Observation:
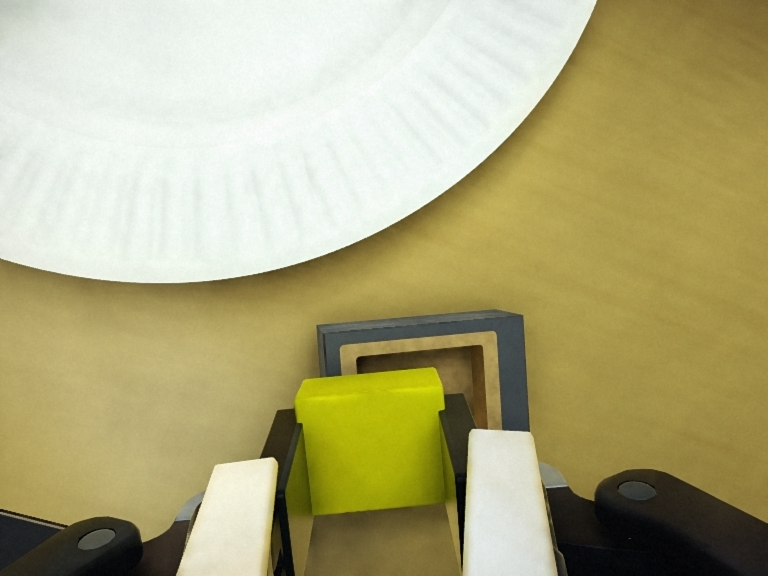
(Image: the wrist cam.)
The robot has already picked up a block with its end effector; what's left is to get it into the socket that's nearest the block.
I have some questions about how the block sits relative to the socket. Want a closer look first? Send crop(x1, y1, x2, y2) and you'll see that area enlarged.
crop(150, 156, 570, 576)
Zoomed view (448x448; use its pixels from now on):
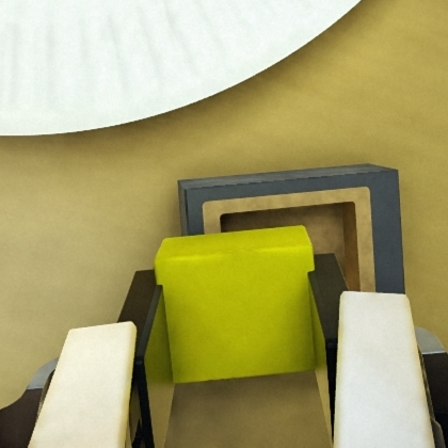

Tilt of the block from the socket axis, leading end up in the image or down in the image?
Up

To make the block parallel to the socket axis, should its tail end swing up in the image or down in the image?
Up

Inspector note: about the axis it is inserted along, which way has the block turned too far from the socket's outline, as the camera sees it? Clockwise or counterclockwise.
counterclockwise

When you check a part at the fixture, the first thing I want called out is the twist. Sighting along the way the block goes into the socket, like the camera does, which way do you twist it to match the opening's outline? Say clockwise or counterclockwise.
clockwise

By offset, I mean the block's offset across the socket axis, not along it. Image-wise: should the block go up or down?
Up
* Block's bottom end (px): [239, 288]
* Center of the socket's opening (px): [292, 264]
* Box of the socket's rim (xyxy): [219, 200, 361, 329]
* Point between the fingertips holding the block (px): [240, 305]
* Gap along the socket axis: 4.0 mm
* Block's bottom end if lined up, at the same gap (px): [296, 268]
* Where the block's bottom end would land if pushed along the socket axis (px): [236, 283]
